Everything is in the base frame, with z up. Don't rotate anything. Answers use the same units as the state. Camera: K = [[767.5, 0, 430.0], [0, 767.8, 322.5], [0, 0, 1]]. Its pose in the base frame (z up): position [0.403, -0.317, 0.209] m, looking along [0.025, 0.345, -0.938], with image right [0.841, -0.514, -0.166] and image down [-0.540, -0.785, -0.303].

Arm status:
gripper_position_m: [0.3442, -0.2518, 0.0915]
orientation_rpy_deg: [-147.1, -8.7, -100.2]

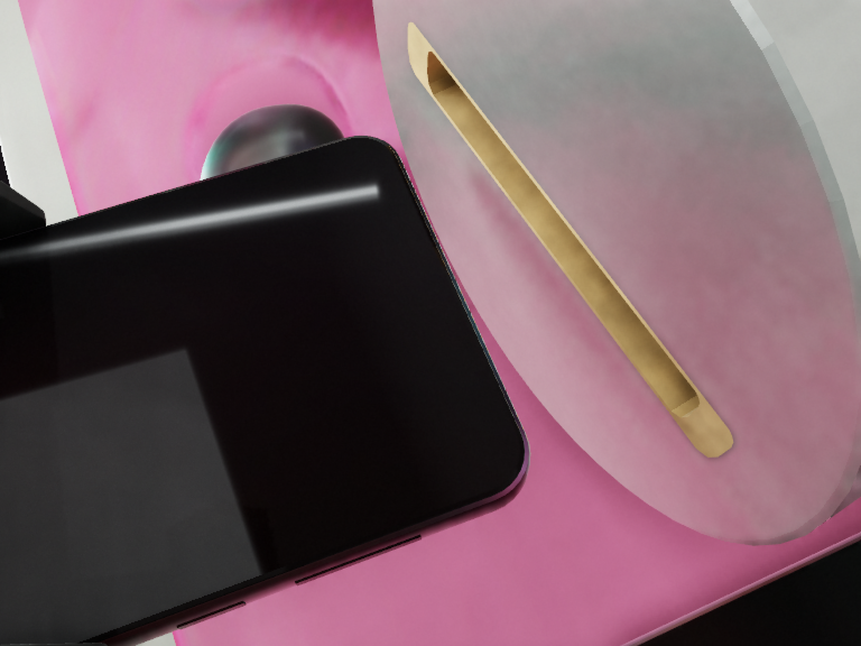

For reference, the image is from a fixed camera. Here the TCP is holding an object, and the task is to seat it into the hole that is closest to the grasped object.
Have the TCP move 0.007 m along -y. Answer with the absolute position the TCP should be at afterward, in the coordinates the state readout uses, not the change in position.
[0.3442, -0.2588, 0.0915]
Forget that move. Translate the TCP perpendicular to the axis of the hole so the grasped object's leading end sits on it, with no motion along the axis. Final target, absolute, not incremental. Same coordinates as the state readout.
[0.3458, -0.2513, 0.0984]
